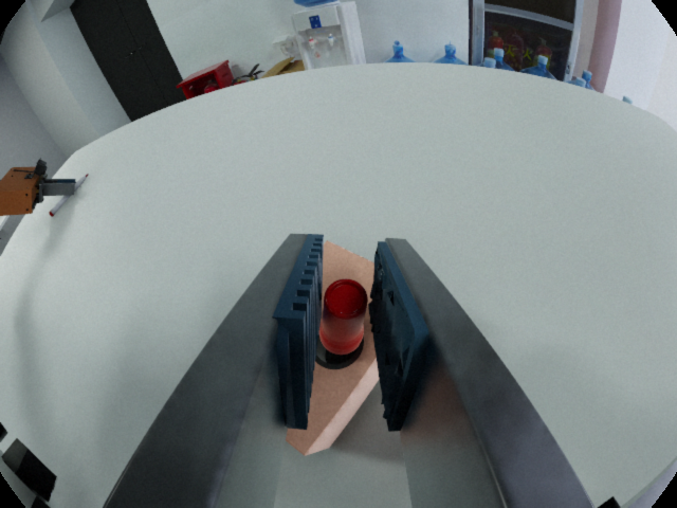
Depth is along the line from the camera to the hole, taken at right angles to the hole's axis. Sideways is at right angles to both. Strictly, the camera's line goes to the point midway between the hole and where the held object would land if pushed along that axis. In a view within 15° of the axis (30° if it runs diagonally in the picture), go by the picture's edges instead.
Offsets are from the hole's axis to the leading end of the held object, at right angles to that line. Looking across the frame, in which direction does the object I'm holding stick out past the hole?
To the right.
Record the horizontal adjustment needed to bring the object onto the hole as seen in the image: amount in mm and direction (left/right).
3 mm left
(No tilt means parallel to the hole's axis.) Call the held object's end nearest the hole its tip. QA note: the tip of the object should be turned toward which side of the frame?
Right
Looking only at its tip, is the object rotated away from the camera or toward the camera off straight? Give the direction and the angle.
Away from the camera, 9°
